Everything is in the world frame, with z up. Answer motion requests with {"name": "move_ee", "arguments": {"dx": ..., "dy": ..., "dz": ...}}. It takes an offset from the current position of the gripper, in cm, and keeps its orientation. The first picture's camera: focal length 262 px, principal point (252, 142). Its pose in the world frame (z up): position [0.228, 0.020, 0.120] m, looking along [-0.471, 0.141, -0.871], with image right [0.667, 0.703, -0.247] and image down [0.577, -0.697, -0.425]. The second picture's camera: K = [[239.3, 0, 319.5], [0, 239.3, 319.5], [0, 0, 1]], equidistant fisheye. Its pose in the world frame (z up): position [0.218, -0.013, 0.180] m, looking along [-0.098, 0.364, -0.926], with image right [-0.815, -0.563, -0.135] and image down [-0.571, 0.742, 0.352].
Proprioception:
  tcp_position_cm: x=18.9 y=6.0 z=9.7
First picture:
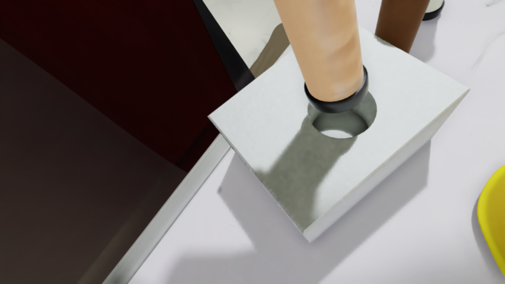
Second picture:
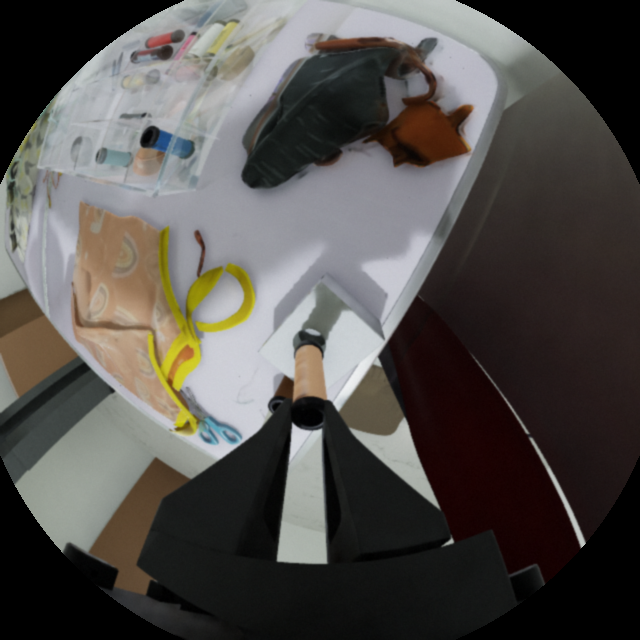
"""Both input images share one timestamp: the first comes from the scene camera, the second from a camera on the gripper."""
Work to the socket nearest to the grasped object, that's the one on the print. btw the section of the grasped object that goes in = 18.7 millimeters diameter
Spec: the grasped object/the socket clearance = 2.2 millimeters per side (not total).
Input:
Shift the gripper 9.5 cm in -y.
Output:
{"name": "move_ee", "arguments": {"dx": 0.0, "dy": -9.5, "dz": 0.0}}
